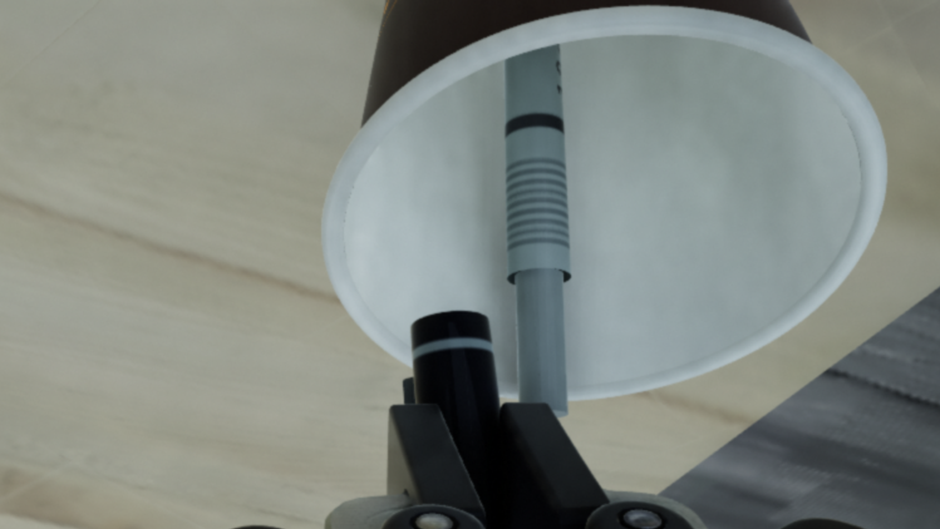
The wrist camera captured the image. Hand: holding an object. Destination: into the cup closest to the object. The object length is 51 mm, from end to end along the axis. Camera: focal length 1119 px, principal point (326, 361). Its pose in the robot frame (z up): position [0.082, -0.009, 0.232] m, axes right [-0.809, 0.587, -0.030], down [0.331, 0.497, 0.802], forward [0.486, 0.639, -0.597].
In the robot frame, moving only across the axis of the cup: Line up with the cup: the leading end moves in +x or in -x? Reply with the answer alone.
-x
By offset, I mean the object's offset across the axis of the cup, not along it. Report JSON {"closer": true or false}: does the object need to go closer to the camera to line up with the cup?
{"closer": true}
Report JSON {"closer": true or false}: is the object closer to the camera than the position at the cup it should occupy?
{"closer": false}
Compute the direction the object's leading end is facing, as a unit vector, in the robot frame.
[-0.13, -0.33, -0.93]
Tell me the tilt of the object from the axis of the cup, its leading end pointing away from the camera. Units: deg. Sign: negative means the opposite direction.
-21
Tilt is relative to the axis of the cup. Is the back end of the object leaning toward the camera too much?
No
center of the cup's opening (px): (594, 248)
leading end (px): (449, 322)
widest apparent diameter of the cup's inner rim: 532 px
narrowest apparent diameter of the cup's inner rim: 347 px
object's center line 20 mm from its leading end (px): (461, 444)
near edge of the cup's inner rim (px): (590, 38)
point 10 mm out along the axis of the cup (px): (601, 295)
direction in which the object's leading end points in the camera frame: [-0.06, -0.96, 0.28]
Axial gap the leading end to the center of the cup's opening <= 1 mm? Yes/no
no
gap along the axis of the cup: 12 mm
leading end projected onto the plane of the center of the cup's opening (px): (446, 268)
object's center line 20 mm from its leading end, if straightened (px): (454, 427)
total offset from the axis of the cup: 24 mm
